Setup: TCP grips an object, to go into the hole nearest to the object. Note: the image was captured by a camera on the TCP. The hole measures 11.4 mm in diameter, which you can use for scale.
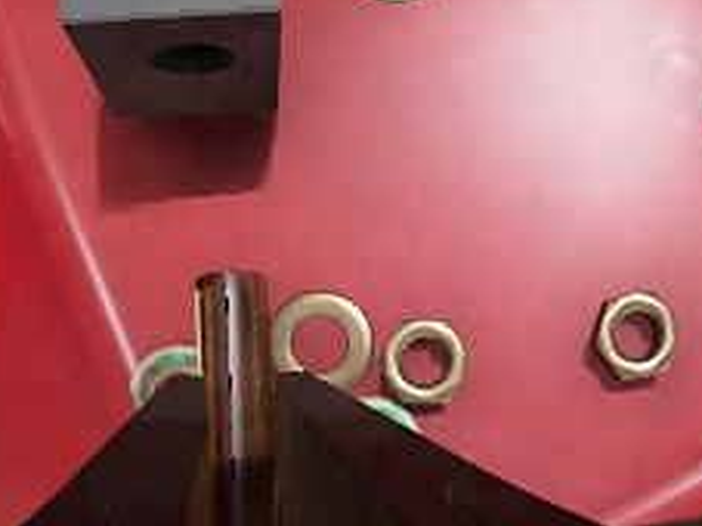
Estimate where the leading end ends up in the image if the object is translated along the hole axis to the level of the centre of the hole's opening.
[223, 68]

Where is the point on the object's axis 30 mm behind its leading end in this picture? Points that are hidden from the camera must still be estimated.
[239, 515]

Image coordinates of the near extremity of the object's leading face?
[230, 270]

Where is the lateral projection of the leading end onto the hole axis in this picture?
[198, 276]

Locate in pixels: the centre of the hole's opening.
[192, 59]

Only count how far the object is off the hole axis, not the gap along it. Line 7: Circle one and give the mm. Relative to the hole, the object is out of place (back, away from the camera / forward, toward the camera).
Back, away from the camera, 3.6 mm

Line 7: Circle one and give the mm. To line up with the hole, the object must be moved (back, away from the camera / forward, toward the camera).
Forward, toward the camera, 3.6 mm

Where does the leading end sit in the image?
[230, 278]

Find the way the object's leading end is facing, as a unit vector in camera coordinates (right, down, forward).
[-0.02, -0.96, 0.28]

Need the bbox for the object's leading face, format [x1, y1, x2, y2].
[194, 269, 266, 286]
